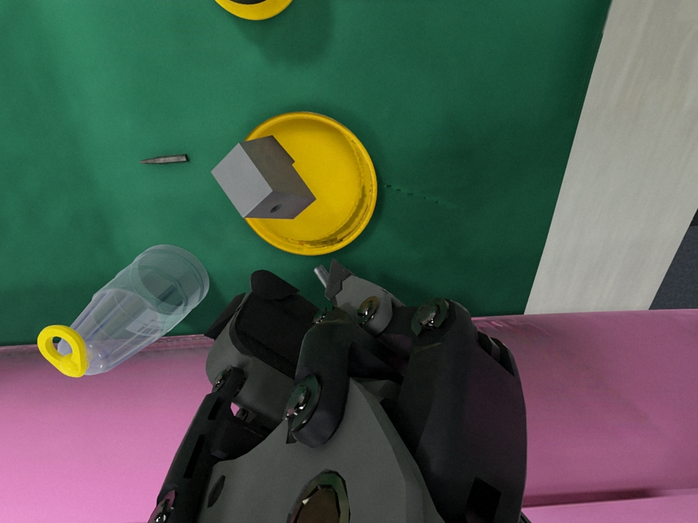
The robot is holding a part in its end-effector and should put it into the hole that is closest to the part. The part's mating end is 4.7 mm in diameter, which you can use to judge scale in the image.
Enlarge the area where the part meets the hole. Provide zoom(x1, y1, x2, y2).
zoom(220, 170, 350, 300)
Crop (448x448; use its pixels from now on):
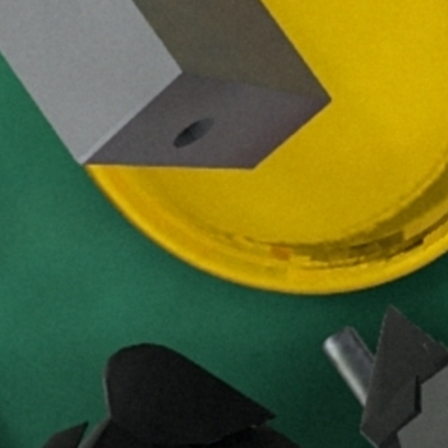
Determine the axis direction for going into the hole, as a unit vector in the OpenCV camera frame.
[-0.58, -0.81, 0.07]
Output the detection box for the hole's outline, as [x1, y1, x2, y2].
[173, 117, 214, 147]
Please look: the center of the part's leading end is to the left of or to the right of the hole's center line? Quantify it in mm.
0.1 mm left
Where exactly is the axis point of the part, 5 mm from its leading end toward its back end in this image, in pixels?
(358, 366)
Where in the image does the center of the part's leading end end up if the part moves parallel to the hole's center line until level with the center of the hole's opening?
(190, 129)
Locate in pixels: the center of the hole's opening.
(193, 132)
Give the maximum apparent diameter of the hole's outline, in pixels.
48
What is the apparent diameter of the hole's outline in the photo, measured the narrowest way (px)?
17
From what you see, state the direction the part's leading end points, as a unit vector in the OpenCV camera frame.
[-0.58, -0.81, 0.06]
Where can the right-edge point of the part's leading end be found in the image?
(351, 324)
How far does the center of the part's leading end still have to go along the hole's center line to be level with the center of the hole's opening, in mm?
33.0 mm
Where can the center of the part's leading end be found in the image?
(335, 335)
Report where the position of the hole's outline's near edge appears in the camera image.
(189, 125)
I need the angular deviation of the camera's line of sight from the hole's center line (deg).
71
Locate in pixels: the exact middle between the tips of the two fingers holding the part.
(386, 403)
